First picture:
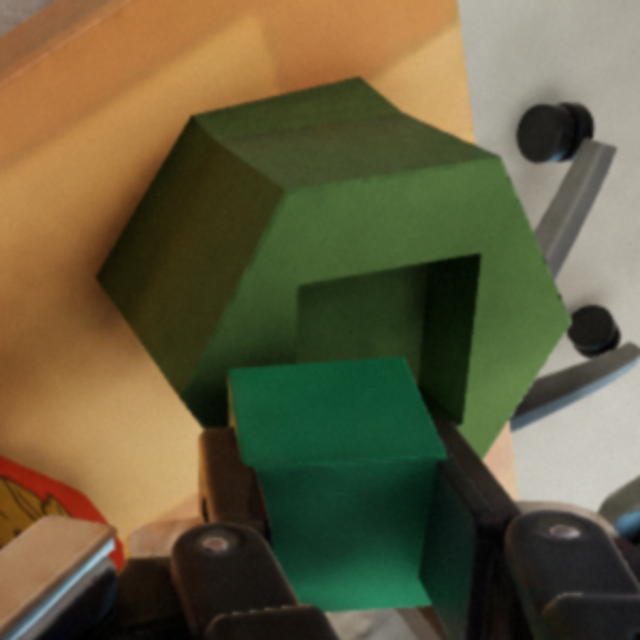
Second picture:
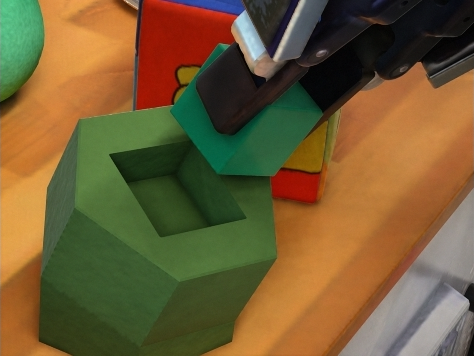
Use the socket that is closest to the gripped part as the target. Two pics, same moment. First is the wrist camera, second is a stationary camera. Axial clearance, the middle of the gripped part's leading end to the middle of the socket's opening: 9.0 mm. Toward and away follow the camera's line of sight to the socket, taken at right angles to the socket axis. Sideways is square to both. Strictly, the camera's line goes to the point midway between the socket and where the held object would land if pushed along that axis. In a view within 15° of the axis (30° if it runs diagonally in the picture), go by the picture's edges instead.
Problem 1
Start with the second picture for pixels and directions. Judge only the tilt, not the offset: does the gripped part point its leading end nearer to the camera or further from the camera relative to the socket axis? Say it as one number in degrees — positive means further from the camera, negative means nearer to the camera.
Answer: -14

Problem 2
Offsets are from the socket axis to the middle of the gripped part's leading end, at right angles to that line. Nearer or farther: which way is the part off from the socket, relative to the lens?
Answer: Farther

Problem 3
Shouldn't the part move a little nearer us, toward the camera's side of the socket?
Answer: Yes

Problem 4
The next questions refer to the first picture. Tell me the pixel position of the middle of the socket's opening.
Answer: (385, 359)

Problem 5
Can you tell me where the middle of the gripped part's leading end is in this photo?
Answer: (314, 435)

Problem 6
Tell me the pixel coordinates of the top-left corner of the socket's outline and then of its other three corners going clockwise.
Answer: (297, 285), (481, 252), (462, 425), (294, 460)

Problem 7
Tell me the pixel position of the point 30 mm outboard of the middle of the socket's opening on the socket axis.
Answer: (474, 438)

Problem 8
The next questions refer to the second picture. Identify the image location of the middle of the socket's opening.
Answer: (178, 186)

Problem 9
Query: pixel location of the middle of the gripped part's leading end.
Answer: (221, 144)

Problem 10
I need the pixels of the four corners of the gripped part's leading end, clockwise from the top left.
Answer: (168, 110), (226, 116), (274, 177), (216, 174)

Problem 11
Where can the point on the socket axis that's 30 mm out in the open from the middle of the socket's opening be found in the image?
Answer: (214, 122)

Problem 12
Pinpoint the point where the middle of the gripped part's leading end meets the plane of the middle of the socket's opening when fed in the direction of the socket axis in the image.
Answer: (211, 162)

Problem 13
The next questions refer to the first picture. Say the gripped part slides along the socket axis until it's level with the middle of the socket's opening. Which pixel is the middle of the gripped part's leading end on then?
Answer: (293, 411)

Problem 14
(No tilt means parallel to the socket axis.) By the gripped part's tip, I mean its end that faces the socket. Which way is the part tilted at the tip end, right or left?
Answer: Right

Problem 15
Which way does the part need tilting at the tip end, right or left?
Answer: Left
